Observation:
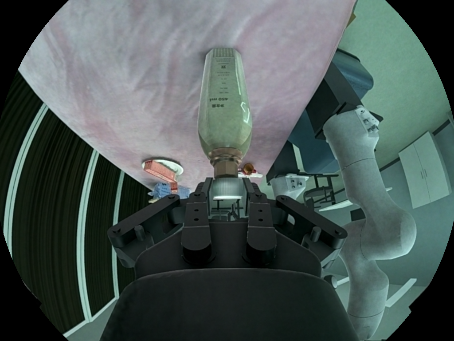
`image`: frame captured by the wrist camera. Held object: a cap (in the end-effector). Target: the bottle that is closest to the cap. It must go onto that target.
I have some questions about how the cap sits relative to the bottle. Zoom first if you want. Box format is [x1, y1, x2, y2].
[190, 120, 290, 220]
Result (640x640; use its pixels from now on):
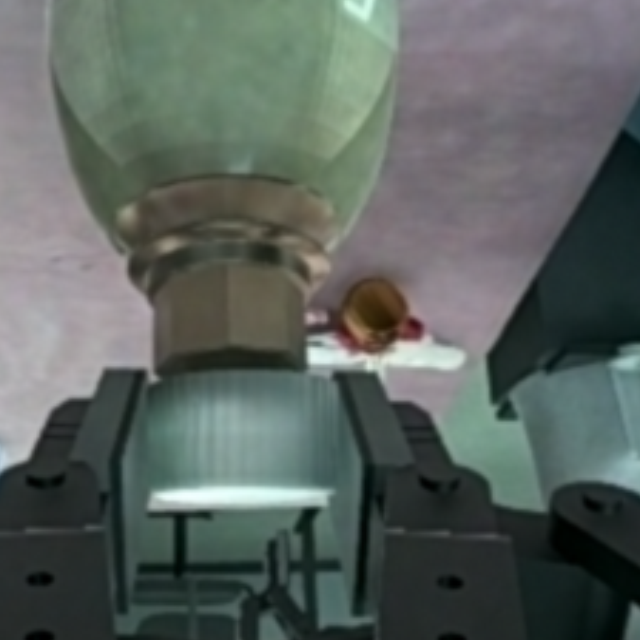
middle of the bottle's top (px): (231, 371)
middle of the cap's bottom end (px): (242, 387)
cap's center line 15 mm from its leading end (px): (244, 487)
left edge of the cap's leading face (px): (146, 388)
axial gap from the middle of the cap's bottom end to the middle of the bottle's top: 2.6 mm
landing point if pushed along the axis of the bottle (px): (242, 370)

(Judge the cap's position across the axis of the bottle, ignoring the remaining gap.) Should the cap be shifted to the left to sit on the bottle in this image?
Yes

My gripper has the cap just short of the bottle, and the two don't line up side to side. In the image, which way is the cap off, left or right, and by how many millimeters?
Right, 1.7 mm

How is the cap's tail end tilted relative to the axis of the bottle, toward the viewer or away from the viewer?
away

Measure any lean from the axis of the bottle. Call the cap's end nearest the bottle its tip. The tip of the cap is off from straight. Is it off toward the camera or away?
toward
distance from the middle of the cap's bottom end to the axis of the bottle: 1.7 mm
